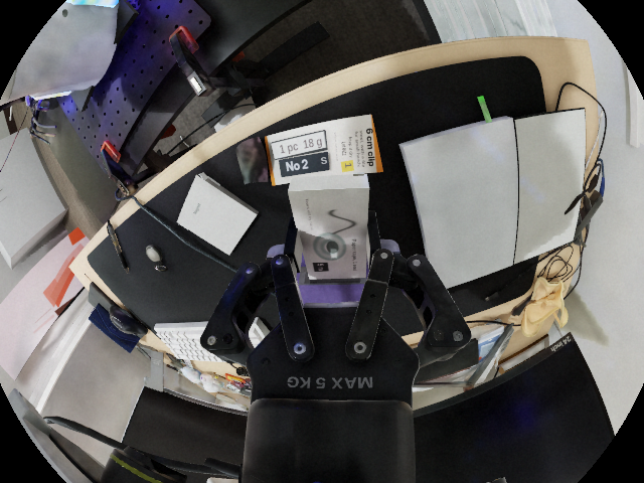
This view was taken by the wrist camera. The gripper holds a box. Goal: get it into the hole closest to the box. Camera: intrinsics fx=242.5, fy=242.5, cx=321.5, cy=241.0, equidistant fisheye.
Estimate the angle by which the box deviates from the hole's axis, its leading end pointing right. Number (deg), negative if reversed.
-0.8
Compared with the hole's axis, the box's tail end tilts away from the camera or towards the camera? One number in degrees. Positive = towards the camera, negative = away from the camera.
-0.9
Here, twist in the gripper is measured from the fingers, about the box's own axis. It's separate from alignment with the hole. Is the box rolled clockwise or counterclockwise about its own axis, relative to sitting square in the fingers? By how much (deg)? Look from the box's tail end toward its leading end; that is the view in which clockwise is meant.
counterclockwise, 0.2 degrees
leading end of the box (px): (337, 271)
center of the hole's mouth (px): (332, 275)
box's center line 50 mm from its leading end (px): (333, 231)
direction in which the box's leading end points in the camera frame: [0.10, 0.68, 0.73]
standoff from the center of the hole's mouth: 7.1 mm
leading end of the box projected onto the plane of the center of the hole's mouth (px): (338, 276)
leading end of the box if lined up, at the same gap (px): (331, 270)
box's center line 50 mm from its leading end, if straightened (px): (333, 232)
